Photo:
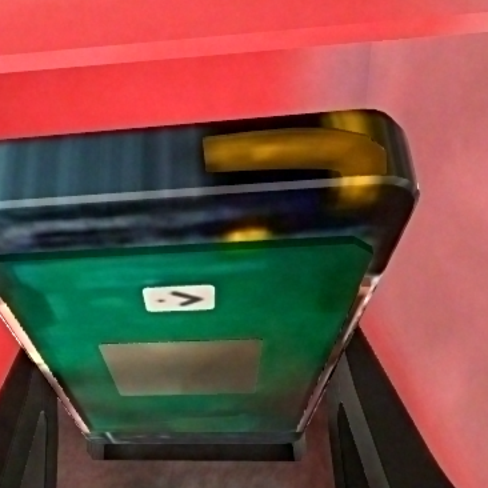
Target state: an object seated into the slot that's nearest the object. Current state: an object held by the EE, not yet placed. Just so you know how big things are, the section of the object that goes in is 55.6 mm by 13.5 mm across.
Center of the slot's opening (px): (192, 429)
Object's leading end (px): (191, 424)
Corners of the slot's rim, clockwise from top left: (89, 401), (300, 398), (307, 461), (86, 460)
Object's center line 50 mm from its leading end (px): (183, 355)
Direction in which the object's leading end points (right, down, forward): [0.16, 0.43, 0.89]
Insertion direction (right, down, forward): [0.17, 0.49, 0.86]
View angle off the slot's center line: 19°
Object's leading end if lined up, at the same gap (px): (192, 422)
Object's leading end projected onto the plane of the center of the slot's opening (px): (192, 431)
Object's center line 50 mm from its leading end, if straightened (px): (180, 342)
